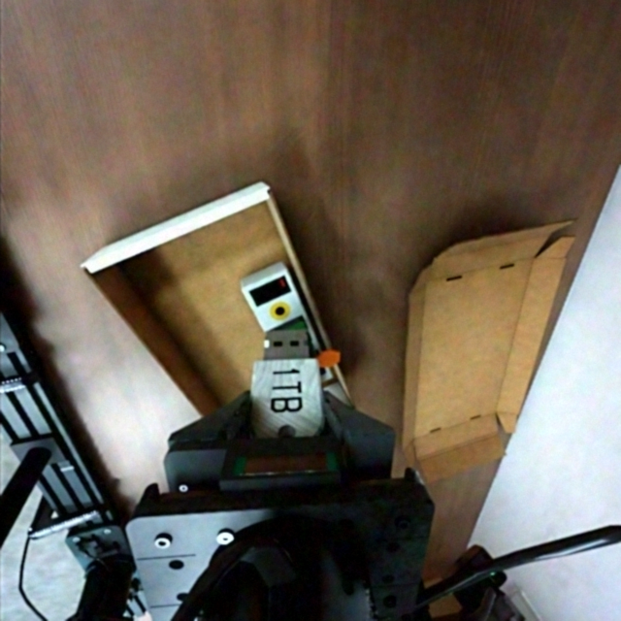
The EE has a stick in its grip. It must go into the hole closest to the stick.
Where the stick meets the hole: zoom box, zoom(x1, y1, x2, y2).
zoom(160, 220, 410, 470)
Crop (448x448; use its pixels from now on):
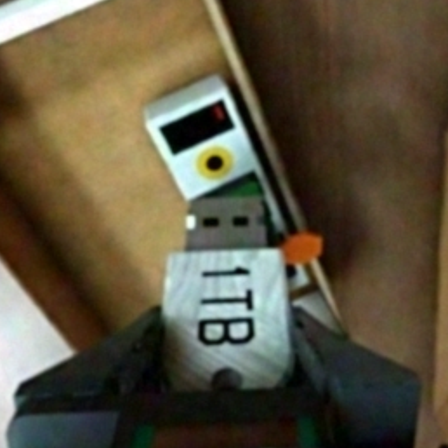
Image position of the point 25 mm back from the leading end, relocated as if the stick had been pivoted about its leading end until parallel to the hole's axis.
(236, 235)
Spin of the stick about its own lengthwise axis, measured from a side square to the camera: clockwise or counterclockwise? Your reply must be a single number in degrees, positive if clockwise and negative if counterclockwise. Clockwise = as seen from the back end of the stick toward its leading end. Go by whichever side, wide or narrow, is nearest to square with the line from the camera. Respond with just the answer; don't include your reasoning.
-1
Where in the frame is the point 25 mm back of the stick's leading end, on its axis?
(226, 243)
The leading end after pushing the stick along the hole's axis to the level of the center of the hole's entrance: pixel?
(197, 127)
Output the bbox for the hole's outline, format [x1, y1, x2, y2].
[162, 101, 232, 152]
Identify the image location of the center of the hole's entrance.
(197, 127)
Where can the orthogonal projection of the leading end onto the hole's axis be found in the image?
(226, 205)
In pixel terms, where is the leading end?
(225, 205)
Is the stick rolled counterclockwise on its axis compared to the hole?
No
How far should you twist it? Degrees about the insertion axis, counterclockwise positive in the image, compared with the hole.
+20
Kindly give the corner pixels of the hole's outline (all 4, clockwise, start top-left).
(162, 128), (221, 101), (232, 126), (174, 152)
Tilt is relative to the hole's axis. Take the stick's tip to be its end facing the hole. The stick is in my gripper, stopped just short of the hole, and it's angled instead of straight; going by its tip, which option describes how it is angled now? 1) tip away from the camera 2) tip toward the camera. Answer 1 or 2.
2
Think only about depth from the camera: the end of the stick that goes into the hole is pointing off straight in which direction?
Toward the camera
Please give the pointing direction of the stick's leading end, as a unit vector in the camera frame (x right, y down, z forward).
[-0.07, -0.59, 0.80]
